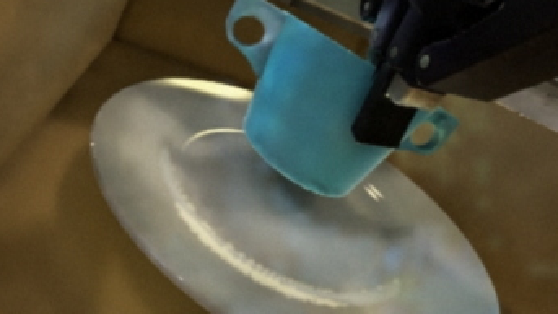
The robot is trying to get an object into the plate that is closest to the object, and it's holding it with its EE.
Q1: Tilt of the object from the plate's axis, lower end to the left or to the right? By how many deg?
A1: 7.0° left

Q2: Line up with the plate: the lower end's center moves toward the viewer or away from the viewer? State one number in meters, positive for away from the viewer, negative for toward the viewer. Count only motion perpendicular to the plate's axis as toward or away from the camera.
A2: 0.0029

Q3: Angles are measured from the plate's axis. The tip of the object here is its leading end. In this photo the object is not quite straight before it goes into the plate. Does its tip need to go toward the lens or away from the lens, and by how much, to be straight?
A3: Away from the lens, 4.9°

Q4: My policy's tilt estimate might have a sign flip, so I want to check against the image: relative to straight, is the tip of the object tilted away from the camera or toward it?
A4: The tip is tilted toward the camera.

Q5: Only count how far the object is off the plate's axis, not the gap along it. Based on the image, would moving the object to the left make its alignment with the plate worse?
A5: Yes

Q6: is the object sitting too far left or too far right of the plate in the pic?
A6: too far left

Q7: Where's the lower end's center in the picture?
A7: [294, 156]

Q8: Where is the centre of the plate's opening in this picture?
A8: [305, 171]

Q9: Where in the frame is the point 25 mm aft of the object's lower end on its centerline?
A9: [317, 117]

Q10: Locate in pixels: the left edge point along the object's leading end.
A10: [244, 122]

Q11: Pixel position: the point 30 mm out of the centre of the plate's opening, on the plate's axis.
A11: [327, 123]

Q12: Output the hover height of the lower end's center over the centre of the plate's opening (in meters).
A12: 0.0058

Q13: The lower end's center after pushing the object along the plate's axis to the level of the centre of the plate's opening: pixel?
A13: [289, 165]

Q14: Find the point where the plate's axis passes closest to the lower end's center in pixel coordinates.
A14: [310, 162]
